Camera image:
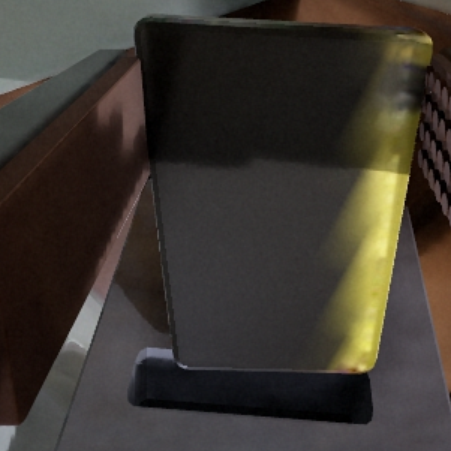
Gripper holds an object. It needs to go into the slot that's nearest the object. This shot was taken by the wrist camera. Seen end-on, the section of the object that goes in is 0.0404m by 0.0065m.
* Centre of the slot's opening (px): [253, 384]
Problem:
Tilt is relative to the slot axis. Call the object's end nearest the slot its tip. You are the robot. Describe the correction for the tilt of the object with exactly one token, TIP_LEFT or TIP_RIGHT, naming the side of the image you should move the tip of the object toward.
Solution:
TIP_LEFT
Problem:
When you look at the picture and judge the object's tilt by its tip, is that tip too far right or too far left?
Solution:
The tip is too far right.
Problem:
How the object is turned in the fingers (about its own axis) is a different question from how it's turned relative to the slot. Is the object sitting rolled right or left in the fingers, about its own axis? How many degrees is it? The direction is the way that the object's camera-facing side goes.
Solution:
0°
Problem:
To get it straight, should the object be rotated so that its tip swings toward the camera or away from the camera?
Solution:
Away from the camera
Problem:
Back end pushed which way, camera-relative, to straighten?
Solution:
Toward the camera.
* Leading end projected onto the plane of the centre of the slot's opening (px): [273, 373]
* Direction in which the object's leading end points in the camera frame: [-0.04, 0.96, 0.29]
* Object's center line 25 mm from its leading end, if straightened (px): [292, 274]
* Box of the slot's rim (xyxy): [123, 346, 374, 425]
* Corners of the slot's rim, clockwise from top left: [138, 346], [368, 365], [374, 425], [123, 406]
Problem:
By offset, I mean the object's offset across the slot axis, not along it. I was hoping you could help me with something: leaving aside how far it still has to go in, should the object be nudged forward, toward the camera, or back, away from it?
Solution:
forward
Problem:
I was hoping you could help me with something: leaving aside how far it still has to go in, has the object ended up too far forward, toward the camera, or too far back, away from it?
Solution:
back
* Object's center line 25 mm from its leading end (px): [278, 249]
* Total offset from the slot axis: 0.0046 m
